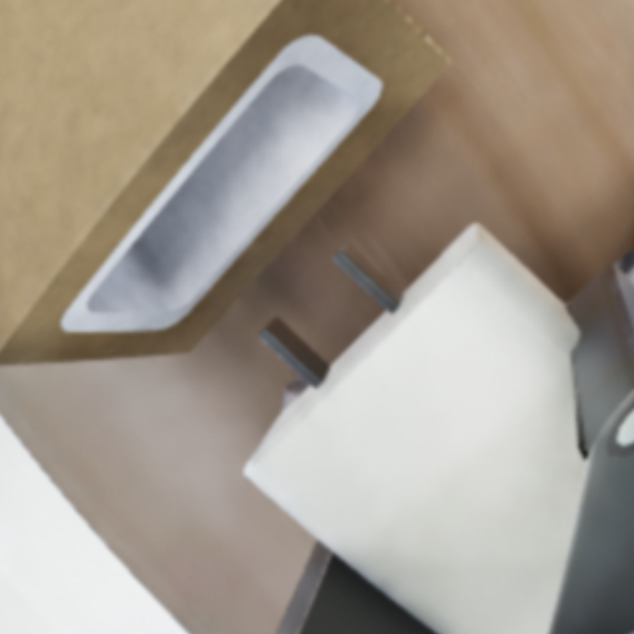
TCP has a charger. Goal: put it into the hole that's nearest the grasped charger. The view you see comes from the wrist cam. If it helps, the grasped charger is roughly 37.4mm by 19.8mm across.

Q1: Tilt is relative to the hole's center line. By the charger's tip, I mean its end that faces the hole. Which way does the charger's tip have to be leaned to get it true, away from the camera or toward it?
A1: Away
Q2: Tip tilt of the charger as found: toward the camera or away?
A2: As found, the tip is tilted 18° toward the camera.
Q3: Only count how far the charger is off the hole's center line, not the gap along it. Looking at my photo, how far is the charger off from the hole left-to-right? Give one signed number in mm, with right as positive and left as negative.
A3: +0.7 mm
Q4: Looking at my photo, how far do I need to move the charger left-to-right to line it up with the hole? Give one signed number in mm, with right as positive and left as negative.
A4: -0.7 mm
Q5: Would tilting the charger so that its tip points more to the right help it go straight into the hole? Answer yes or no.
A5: yes
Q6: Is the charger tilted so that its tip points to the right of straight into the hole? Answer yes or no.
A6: no
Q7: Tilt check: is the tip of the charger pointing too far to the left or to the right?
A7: left
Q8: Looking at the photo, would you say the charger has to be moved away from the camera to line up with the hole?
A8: No
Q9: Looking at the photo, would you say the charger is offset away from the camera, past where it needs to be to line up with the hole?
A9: Yes
